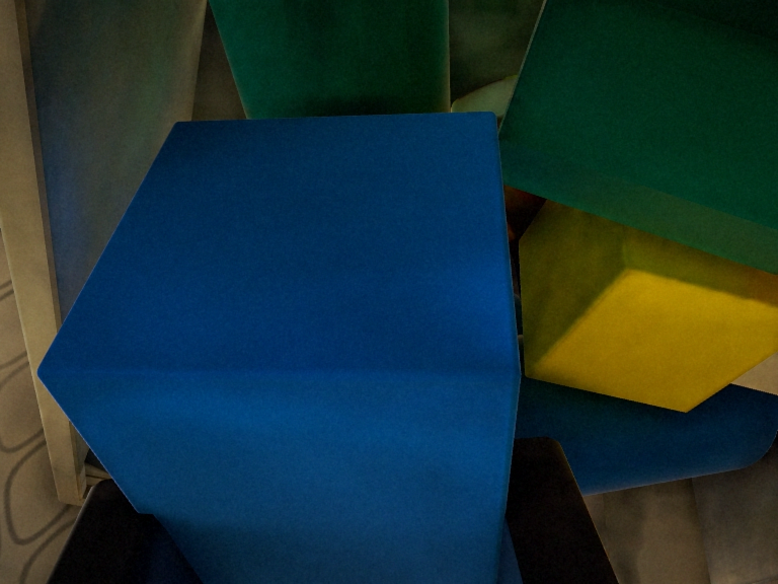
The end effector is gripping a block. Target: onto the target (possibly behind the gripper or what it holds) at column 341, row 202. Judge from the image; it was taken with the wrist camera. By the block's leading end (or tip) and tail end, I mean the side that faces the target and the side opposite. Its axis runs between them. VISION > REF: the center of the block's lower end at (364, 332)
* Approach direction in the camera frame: [0.08, -0.80, 0.60]

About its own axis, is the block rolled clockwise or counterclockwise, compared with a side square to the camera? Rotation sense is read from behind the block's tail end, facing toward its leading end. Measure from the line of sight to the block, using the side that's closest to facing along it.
Counterclockwise

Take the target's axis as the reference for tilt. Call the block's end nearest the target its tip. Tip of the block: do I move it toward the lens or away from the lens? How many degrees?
Toward the lens, 8°

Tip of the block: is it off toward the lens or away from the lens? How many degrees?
Away from the lens, 8°

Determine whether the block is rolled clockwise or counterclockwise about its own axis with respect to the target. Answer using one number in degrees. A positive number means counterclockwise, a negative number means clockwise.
-1

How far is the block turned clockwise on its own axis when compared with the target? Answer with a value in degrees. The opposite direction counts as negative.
+1
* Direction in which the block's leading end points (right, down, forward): [0.06, -0.71, 0.70]
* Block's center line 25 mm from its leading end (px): (339, 534)
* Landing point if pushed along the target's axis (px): (379, 209)
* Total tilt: 8°
